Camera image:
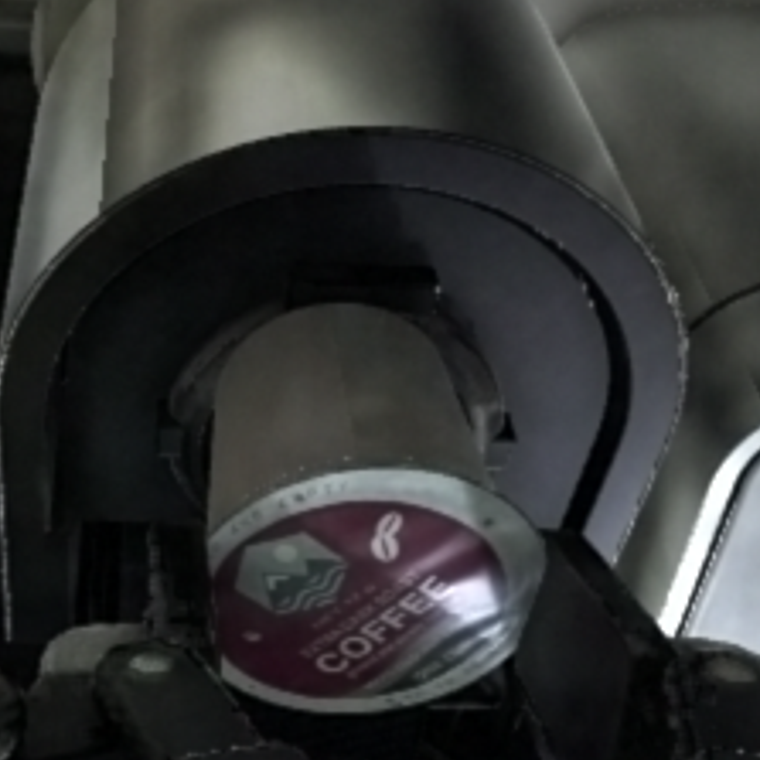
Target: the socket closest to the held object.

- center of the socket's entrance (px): [335, 451]
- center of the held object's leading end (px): [329, 395]
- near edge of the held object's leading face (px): [317, 301]
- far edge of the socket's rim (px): [347, 540]
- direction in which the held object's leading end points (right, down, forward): [-0.01, -0.68, 0.74]
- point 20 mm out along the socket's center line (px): [346, 537]
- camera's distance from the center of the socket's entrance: 21.3 cm
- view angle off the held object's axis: 40°
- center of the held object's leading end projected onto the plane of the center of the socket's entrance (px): [328, 389]
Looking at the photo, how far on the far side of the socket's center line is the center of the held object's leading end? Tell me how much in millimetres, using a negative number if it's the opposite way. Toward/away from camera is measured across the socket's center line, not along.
-14.1
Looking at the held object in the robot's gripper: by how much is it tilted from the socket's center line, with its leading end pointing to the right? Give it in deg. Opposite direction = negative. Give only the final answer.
-1
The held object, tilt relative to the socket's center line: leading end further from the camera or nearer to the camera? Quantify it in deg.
further, 2°
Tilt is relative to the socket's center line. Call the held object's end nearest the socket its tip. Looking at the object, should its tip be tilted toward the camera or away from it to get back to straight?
toward
